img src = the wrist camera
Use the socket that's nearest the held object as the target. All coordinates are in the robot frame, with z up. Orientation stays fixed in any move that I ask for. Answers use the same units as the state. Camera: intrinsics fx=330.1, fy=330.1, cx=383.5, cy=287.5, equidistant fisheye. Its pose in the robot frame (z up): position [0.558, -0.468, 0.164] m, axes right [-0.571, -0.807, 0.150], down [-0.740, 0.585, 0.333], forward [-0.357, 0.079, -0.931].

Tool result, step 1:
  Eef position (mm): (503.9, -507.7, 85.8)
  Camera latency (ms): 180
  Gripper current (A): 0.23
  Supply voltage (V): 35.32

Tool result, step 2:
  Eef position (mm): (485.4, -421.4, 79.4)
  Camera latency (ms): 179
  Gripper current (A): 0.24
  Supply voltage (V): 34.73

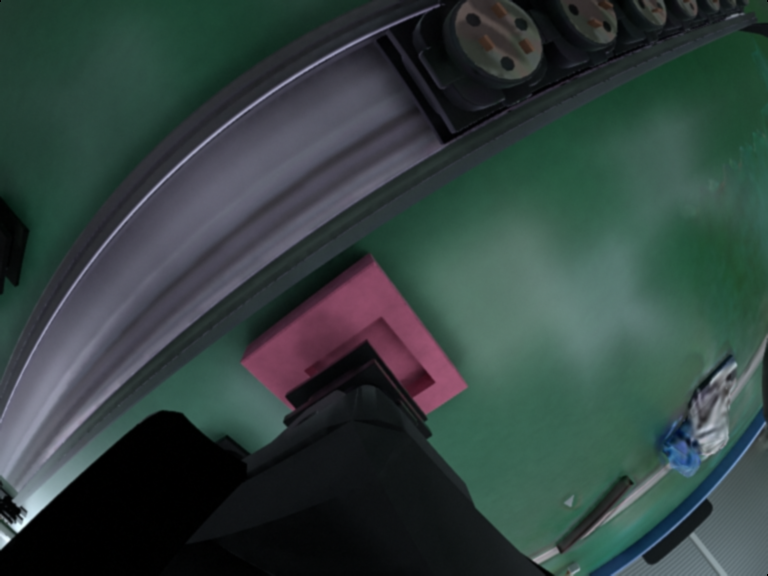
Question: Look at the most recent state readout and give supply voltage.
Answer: 34.73 V
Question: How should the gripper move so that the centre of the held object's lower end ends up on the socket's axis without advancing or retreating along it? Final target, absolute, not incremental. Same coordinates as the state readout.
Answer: (481.9, -429.1, 79.4)
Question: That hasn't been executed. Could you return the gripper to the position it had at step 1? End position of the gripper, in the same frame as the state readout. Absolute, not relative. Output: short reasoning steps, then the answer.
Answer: Now at (485.4, -421.4, 79.4)
Move by (18.5, -86.3, 6.4)
x: 485.4 + 18.5 = 503.9
y: -421.4 - 86.3 = -507.7
z: 79.4 + 6.4 = 85.8
Answer: (503.9, -507.7, 85.8)
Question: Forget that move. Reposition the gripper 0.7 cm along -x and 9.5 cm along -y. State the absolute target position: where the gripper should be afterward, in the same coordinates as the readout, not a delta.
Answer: (478.4, -516.4, 79.4)
